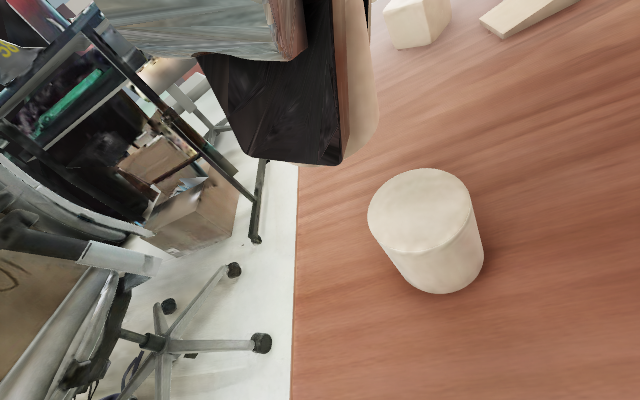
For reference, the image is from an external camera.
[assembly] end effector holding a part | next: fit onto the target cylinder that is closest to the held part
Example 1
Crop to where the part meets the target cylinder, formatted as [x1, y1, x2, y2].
[240, 70, 550, 380]
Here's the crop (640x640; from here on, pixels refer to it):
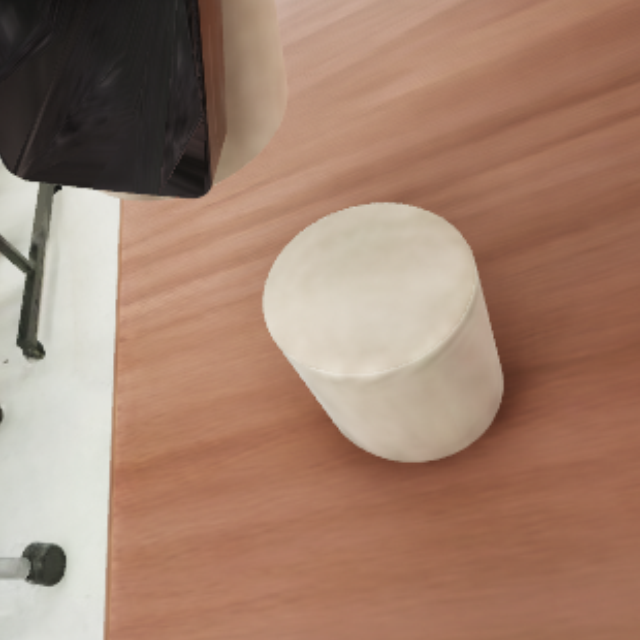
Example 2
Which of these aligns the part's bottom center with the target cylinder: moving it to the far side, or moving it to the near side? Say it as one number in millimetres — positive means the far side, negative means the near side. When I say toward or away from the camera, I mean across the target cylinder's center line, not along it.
-14
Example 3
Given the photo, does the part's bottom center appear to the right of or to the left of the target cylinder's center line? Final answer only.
left
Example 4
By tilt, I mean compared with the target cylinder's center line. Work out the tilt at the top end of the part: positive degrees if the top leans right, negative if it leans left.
+10°
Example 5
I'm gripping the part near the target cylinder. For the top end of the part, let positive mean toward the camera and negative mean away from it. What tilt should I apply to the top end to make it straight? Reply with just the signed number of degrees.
-10
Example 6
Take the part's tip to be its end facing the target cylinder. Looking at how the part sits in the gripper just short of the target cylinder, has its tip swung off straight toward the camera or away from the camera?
Its tip has swung 10° away from the camera.
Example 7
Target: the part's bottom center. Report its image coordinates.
(172, 113)
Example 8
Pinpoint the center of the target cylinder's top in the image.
(359, 280)
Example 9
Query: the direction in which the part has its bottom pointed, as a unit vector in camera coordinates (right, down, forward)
[0.28, 0.54, 0.79]
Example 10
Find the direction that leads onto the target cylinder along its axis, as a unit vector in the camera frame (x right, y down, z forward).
[0.48, 0.58, 0.65]
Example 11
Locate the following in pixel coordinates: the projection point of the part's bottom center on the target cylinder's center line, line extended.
(285, 121)
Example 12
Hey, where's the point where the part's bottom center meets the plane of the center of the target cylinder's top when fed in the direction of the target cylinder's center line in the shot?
(259, 252)
